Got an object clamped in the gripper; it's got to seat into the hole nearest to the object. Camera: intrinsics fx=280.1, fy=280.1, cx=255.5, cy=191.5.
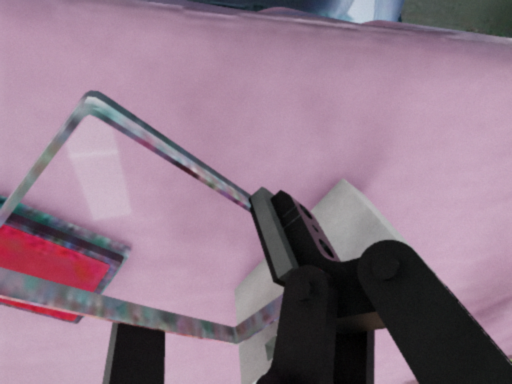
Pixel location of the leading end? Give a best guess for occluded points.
(286, 303)
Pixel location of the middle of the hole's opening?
(310, 315)
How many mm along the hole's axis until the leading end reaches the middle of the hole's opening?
16 mm
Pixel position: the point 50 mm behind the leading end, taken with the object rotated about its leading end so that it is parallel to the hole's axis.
(208, 268)
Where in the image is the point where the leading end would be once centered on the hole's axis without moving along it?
(289, 306)
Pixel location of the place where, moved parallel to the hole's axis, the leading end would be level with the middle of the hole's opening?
(306, 312)
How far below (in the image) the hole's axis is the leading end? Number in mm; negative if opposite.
-1
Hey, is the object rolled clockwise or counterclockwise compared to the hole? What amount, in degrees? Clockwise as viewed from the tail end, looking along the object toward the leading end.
Clockwise, 1 degree
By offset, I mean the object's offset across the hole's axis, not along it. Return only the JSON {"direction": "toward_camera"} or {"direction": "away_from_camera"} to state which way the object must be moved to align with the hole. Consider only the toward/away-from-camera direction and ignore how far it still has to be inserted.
{"direction": "toward_camera"}
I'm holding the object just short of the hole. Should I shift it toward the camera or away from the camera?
I should shift it toward the camera.
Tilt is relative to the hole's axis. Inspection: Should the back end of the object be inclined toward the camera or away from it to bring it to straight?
The back end should be inclined 15° away from the camera.
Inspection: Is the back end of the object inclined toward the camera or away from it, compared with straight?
The back end is inclined 15° toward the camera.
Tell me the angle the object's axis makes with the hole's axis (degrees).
15 degrees
